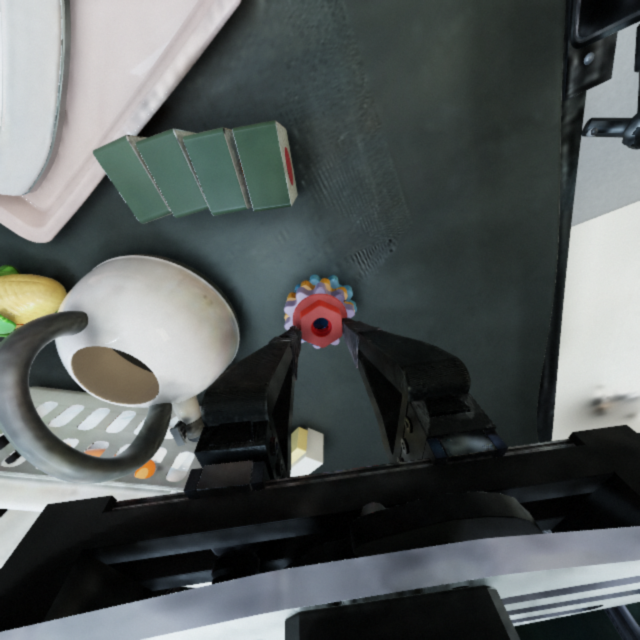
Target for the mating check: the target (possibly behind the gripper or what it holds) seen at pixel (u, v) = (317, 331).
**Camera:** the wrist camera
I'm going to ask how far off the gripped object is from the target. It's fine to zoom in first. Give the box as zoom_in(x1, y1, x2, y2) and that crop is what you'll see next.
zoom_in(270, 230, 390, 350)
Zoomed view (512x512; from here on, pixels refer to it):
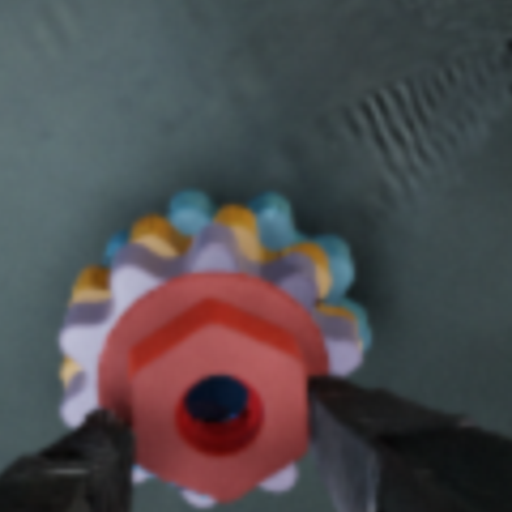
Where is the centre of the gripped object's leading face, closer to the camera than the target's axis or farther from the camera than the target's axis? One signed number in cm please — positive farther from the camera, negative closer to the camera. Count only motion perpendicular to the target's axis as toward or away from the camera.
-1.38
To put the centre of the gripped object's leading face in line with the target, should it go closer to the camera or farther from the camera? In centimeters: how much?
1.38 cm farther
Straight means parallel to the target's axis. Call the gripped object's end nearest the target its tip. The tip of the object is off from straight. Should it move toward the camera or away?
toward
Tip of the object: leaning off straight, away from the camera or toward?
Away
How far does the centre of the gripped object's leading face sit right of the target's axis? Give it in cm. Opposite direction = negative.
0.12
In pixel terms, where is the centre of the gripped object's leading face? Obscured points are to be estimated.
(213, 381)
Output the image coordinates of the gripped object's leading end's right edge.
(328, 382)
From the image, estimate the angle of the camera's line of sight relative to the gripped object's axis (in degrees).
22
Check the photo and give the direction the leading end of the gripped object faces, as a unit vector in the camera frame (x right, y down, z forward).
[-0.07, -0.38, 0.92]
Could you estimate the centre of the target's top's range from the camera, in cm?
16.9 cm
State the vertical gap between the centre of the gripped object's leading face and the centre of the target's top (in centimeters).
0.57
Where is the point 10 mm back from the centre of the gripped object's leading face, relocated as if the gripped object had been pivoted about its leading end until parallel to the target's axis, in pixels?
(212, 419)
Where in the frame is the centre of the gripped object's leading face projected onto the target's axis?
(202, 454)
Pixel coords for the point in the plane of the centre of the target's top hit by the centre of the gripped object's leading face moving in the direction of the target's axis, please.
(214, 360)
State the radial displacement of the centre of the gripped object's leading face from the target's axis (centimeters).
1.38
